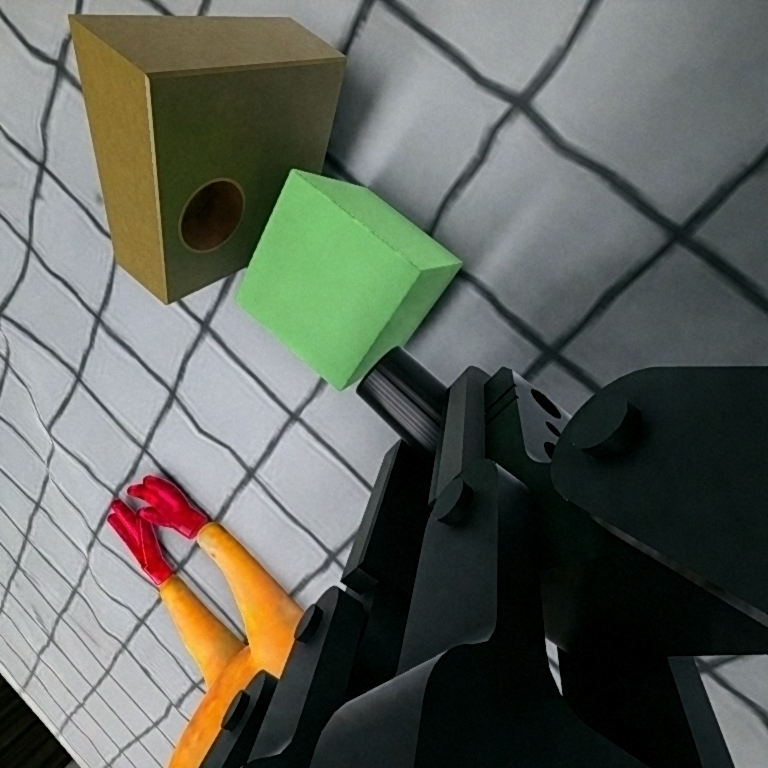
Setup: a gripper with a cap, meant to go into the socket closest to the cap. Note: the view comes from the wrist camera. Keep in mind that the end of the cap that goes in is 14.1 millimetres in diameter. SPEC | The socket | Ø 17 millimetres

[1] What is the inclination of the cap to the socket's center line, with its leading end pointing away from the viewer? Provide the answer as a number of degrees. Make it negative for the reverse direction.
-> -2.4
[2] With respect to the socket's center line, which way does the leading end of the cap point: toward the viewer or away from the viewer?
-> toward
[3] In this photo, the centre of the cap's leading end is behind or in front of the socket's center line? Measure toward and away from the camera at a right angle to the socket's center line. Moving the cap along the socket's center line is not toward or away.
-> behind
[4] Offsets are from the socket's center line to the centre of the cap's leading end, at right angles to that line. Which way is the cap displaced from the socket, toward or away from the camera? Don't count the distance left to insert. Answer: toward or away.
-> away
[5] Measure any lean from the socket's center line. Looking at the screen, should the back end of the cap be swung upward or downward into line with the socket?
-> upward
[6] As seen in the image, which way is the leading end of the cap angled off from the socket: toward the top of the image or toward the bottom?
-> top
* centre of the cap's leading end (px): x=376, y=368
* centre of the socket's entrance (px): x=213, y=217
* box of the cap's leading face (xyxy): [354, 343, 398, 391]
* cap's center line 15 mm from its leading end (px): x=429, y=416
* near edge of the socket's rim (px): x=191, y=198
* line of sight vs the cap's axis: 82.7°
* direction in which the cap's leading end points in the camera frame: [-0.73, -0.68, 0.09]
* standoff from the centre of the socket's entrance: 49.9 mm
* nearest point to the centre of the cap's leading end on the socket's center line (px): x=385, y=355
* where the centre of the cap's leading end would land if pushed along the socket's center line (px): x=207, y=230
